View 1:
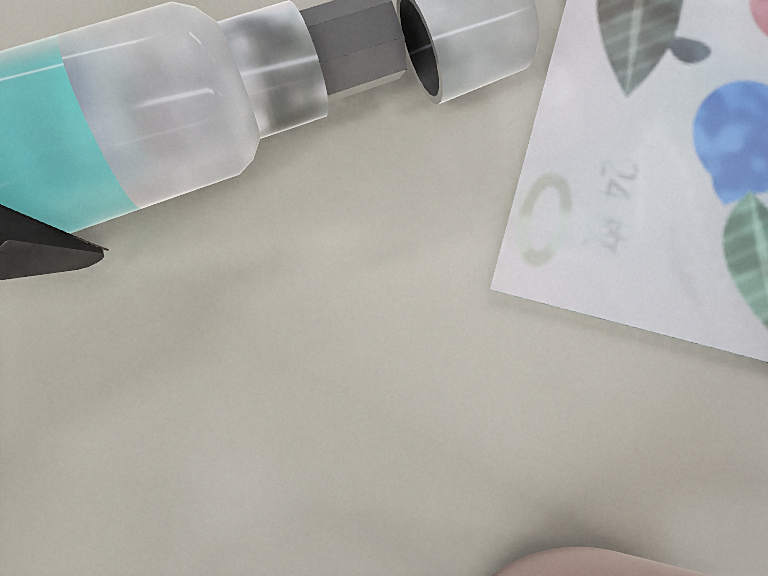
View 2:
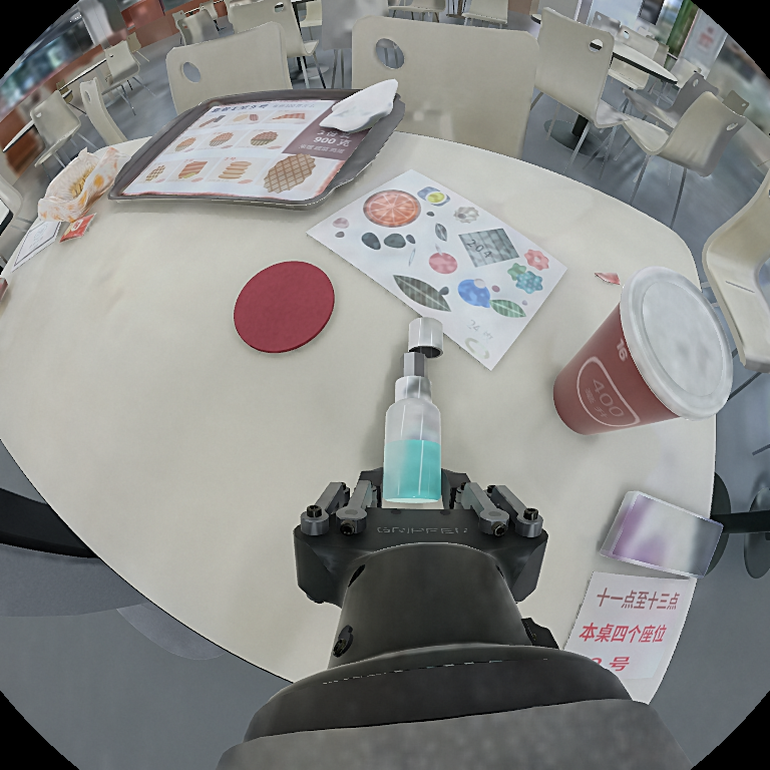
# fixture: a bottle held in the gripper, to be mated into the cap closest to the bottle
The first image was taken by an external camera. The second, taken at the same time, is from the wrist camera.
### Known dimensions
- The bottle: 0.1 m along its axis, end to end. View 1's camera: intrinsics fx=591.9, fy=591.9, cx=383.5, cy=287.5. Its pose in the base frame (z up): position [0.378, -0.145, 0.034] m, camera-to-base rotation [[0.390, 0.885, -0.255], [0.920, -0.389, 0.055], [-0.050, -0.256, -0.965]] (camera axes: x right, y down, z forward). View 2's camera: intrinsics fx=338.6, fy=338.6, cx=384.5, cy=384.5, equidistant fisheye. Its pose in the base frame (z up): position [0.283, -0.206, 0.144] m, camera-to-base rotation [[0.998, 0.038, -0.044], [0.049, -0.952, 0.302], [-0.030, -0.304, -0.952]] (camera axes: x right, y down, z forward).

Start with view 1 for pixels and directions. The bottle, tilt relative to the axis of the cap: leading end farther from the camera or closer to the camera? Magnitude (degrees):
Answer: 6° farther

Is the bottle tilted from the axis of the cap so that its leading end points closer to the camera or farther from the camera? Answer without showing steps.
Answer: Farther

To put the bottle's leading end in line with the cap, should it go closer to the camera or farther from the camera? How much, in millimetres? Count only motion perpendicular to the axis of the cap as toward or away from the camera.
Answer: 7.5 mm closer
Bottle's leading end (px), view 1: (388, 34)
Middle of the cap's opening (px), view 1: (418, 48)
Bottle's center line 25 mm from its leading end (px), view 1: (285, 67)
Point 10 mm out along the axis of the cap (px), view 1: (376, 65)
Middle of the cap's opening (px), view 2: (425, 352)
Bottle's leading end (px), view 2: (413, 358)
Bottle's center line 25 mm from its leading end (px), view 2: (413, 390)
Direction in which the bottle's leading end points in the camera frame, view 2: [0.04, -0.91, 0.41]
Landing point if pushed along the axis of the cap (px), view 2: (413, 353)
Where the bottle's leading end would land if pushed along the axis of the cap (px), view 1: (403, 28)
